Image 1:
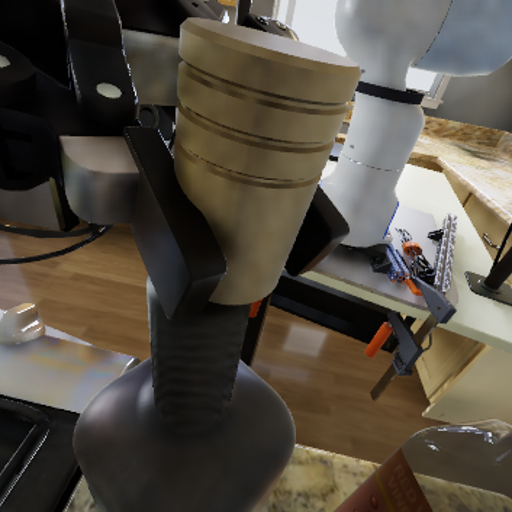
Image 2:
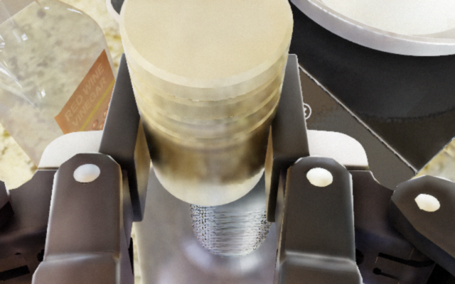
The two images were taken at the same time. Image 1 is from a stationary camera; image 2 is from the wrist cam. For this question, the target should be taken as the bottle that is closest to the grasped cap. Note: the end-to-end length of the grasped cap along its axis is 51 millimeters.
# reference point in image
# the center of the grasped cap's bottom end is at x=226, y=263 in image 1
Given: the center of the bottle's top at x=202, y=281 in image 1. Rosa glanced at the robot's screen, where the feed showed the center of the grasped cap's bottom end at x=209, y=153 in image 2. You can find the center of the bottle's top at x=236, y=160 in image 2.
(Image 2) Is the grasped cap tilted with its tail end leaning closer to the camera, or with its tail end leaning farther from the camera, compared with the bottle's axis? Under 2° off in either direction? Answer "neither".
farther
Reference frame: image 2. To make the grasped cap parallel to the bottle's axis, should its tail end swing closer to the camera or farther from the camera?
closer
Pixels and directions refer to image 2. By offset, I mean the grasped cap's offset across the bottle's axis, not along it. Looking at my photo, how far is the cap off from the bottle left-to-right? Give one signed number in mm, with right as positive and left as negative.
-7.2 mm
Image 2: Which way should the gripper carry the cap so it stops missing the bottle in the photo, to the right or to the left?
It should carry it to the right.
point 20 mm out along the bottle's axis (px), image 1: x=207, y=216
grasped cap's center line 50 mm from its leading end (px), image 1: x=273, y=48
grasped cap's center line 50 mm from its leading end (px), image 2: x=206, y=17
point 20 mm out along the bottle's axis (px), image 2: x=239, y=127
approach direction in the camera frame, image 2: [-0.02, 0.41, 0.91]
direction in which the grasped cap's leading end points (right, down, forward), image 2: [-0.02, 0.50, 0.86]
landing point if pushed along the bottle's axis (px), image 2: x=209, y=159
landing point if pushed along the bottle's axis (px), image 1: x=225, y=274
